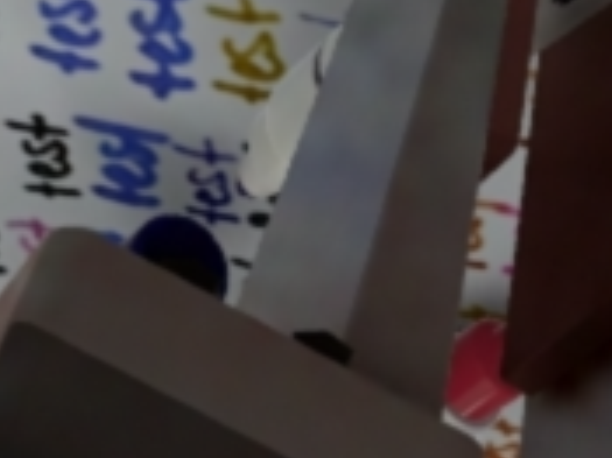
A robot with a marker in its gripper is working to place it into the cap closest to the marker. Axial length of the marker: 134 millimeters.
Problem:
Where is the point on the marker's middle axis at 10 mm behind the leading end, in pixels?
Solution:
(269, 168)

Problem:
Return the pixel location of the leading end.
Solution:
(240, 190)

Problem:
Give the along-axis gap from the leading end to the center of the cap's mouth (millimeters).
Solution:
16.4

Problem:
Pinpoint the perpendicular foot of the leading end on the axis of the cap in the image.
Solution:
(246, 214)

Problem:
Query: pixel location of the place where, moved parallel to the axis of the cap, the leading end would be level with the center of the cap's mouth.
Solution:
(178, 241)

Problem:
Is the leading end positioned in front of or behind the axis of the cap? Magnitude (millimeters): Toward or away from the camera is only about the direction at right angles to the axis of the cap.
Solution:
1.8 mm behind

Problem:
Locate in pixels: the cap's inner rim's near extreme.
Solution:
(153, 288)

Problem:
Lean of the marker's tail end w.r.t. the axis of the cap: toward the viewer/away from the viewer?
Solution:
Toward

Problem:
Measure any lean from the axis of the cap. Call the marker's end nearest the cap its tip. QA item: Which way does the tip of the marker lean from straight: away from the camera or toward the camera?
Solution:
The tip leans 16° away from the camera.

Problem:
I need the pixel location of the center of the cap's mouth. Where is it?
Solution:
(183, 264)
